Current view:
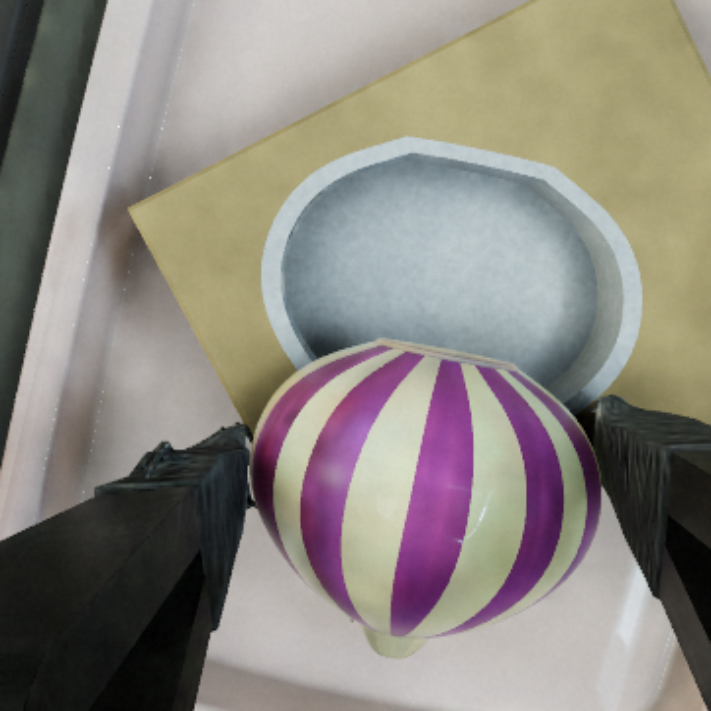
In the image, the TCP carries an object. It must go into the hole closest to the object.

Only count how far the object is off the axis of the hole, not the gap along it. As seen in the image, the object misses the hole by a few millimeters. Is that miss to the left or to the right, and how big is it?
To the left, 5.5 mm
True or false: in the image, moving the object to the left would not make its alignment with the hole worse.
False
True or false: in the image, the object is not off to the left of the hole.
False
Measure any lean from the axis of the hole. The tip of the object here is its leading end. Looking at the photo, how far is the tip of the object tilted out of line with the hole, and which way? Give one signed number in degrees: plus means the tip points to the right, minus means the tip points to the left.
3°
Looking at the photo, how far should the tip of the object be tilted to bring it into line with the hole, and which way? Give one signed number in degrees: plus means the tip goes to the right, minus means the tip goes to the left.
-3°
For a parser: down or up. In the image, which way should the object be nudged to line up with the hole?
up
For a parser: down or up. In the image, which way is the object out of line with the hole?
down
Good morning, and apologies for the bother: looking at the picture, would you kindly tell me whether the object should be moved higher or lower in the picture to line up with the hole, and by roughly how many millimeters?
Higher, by 29.9 mm
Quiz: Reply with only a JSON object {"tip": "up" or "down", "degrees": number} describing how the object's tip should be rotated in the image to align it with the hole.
{"tip": "up", "degrees": 3}
